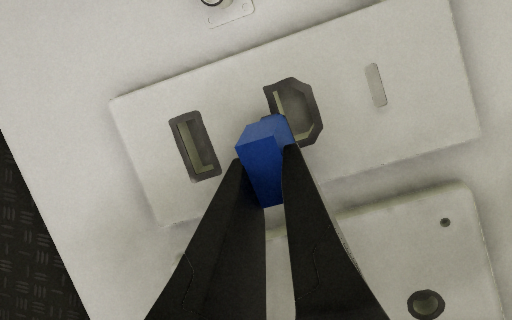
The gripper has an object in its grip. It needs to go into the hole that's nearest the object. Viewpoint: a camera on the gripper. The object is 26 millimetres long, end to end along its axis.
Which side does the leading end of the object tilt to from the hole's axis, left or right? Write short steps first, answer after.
Leading end at (281, 136)
20 mm back along its center line: (271, 163)
If it were straight, that would be at (274, 151)
The difference has a component of 3.5 px left
At about 3.39 px/mm, that's 3.5 / 3.39 = 1.0 mm
Its rear end leans asin(1.0 / 20) = 3° that way, so its leading end points right
=> right

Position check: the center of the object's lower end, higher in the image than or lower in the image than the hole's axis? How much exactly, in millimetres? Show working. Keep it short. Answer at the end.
Leading end at (281, 136), hole at (295, 113)
Gap along the axis ≈ 3.1 mm
Pushed straight in, it lands at (282, 134)
Its miss has a component of 20.7 px down in the image
Scale that way ≈ 2.93 px/mm
Offset = 20.7 / 2.93 = 7.1 mm
=> lower, 7.1 mm

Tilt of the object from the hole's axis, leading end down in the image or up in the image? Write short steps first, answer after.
Leading end at (281, 136)
20 mm back along its center line: (271, 163)
If it were straight, that would be at (274, 151)
The difference has a component of 12.9 px down in the image
At about 3.28 px/mm, that's 12.9 / 3.28 = 3.9 mm
Its rear end leans asin(3.9 / 20) = 11° that way, so its leading end points up in the image
=> up
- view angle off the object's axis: 25 degrees
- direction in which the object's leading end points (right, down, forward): [0.19, -0.45, 0.87]
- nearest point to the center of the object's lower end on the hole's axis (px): (294, 115)
